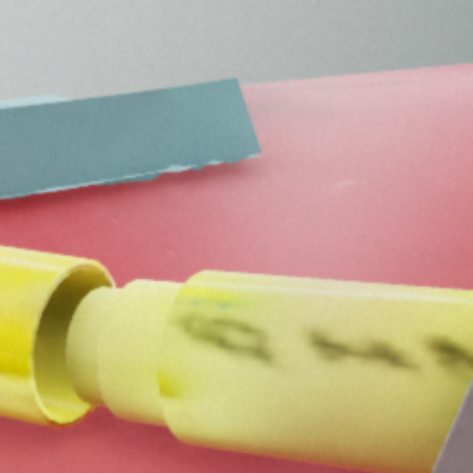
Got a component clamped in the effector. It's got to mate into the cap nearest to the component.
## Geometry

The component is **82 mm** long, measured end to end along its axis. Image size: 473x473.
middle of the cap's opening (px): (77,344)
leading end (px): (100,346)
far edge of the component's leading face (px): (131,351)
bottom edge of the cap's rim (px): (63,418)
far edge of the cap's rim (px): (114,350)
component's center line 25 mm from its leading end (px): (258,364)
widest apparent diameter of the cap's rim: 151 px
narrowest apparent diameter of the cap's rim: 80 px
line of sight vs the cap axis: 59 deg
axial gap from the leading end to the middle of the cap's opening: 1.2 mm
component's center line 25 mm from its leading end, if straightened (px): (260,375)
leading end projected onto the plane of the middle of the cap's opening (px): (93,344)
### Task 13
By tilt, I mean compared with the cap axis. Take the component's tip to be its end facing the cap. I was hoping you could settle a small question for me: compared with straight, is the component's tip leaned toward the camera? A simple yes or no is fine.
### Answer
No
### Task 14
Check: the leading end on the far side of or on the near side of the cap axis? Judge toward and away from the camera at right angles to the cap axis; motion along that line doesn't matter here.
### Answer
far side
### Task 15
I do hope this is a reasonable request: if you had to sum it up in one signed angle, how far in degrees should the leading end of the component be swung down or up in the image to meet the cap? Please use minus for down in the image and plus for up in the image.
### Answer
+3°
